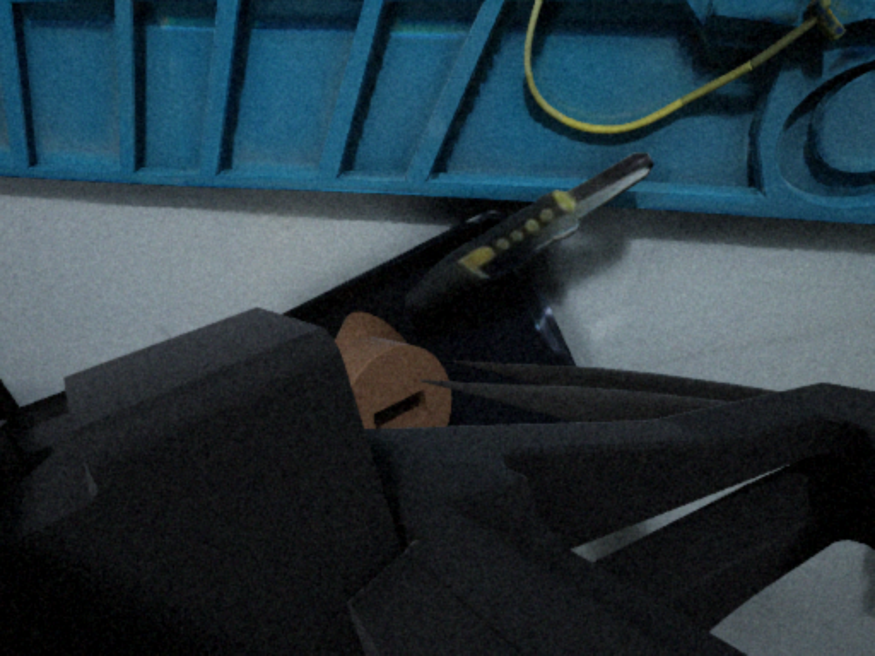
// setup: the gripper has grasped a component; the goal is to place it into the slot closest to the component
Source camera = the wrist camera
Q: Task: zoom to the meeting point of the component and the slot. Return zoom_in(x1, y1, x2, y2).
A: zoom_in(300, 200, 650, 550)
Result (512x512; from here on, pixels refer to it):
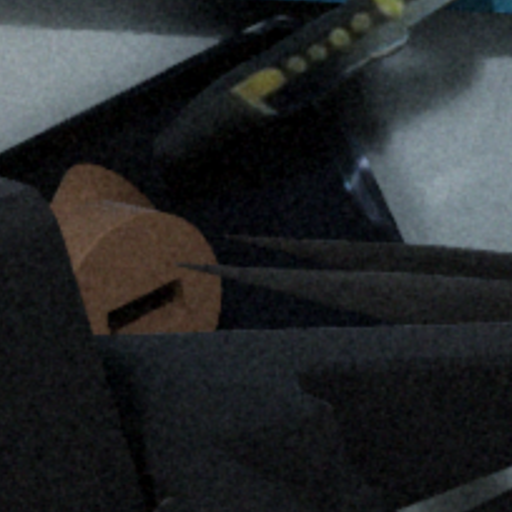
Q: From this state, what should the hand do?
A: Swing the component's tail end 5° toward the bottom of the picture and 6° toward the viewer, pivoting on its leading end. Shift the component 14.3 mm toward the bottom of the picture and 6.4 mm away from the viewer. Then guide it straight in.
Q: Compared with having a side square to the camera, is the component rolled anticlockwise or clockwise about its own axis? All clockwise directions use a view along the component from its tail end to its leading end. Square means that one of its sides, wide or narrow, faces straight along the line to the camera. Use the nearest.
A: anticlockwise
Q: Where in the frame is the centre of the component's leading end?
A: [200, 249]
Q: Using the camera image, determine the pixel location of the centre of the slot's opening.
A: [148, 310]
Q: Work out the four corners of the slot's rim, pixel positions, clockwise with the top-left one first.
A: [105, 314], [180, 276], [187, 307], [113, 347]
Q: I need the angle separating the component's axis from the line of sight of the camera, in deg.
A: 48°
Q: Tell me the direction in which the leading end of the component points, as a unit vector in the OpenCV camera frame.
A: [-0.74, -0.06, 0.67]
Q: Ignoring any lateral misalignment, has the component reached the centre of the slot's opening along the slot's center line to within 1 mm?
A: no
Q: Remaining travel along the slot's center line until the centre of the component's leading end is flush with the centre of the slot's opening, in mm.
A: 16.3 mm
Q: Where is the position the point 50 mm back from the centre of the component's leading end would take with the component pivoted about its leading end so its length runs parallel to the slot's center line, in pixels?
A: [447, 317]
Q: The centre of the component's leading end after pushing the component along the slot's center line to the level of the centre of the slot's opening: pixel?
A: [147, 234]
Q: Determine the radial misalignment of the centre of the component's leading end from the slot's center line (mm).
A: 15.6 mm
